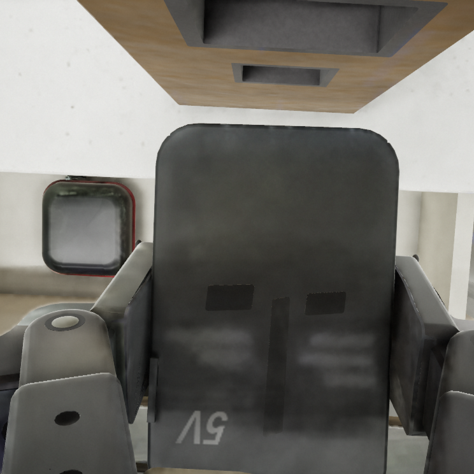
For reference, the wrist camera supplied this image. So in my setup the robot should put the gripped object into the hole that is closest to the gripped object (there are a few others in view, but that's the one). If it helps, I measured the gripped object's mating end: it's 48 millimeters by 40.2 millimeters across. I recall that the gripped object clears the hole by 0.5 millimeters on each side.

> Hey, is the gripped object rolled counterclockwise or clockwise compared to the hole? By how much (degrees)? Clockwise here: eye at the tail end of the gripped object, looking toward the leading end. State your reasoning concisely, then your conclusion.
Across its leading end, its midline runs from (191, 135) to (366, 142)
Matched to the hole, that would run from (191, 135) to (366, 143)
So it's rolled about 1° counterclockwise
So: Counterclockwise, 1°
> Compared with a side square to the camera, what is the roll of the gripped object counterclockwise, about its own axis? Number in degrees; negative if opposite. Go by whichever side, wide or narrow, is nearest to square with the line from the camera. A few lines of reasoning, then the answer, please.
Across its leading end, its midline runs from (191, 135) to (366, 142)
Square to the camera, that would run from (192, 135) to (366, 142)
So it's rolled about 1° clockwise
So: -1
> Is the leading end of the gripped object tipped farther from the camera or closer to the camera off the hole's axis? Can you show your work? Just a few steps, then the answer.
Leading end at (279, 139)
50 mm back along its center line: (270, 355)
If it were straight, that would be at (269, 351)
The difference has a component of 5.1 px closer to the camera
At about 1.29 px/mm, that's 5.1 / 1.29 = 4.0 mm
Its tail end leans asin(4.0 / 50) = 5° that way, so its leading end points farther from the camera
So: Farther
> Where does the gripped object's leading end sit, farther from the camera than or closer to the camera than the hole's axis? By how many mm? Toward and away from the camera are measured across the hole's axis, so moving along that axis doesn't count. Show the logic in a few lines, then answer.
Leading end at (279, 139), hole at (295, 28)
Gap along the axis ≈ 27.5 mm
Pushed straight in, it lands at (285, 14)
Its miss has a component of 12.9 px closer to the camera
Scale that way ≈ 1.24 px/mm
Offset = 12.9 / 1.24 = 10.4 mm
So: Closer, 10.4 mm
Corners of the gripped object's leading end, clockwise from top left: (178, 118), (385, 127), (352, 154), (202, 148)
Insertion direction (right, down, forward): [0.04, -0.99, -0.11]
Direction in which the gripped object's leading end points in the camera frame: [0.04, -1.00, -0.03]
